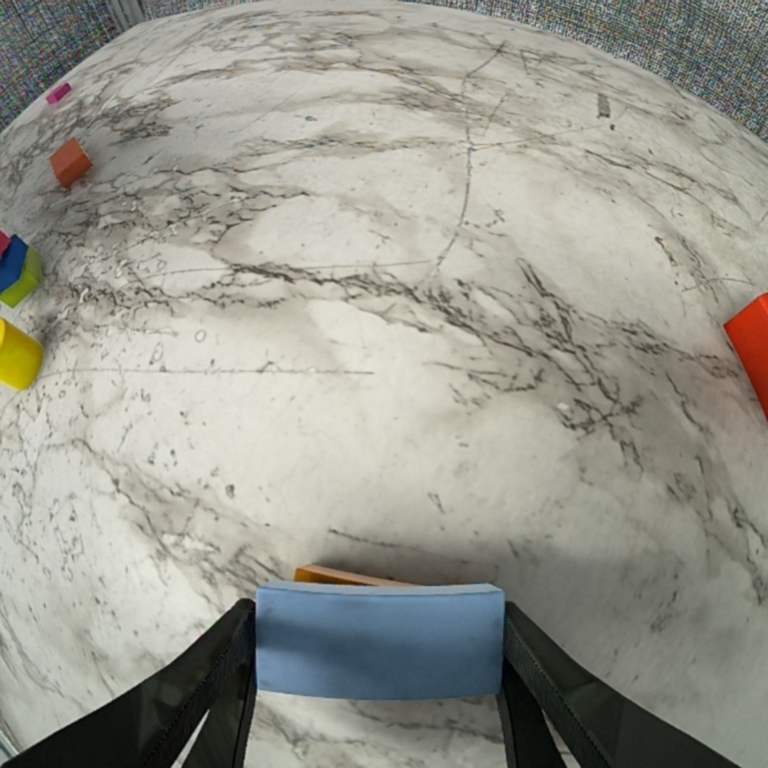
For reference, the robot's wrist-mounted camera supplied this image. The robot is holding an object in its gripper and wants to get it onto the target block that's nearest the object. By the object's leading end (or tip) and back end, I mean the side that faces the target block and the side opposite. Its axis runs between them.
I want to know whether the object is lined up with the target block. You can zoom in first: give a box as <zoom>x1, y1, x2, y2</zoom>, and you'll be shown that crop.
<zoom>140, 338, 570, 768</zoom>
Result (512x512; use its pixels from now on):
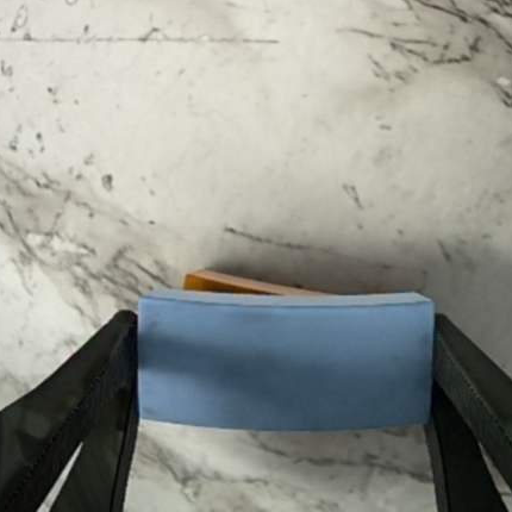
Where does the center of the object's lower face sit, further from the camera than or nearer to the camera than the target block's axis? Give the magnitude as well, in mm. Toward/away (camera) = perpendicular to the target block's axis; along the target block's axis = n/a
Nearer, 2 mm
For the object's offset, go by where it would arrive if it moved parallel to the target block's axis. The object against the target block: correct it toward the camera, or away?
away
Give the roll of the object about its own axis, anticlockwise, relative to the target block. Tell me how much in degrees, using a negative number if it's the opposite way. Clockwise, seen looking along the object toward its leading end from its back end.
+9
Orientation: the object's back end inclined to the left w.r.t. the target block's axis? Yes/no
No
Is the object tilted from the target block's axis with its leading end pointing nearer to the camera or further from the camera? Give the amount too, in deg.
Further, 1°
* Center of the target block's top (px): x=288, y=350
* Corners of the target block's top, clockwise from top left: x=184, y=272, x=416, y=311, x=393, y=415, x=166, y=374
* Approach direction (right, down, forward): [0.05, 0.34, 0.94]
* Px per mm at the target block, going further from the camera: 3.7
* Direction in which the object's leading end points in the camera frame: [-0.01, 0.35, 0.94]
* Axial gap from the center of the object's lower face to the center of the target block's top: 8 mm
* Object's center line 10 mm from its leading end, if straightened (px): x=282, y=366
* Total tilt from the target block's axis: 4°
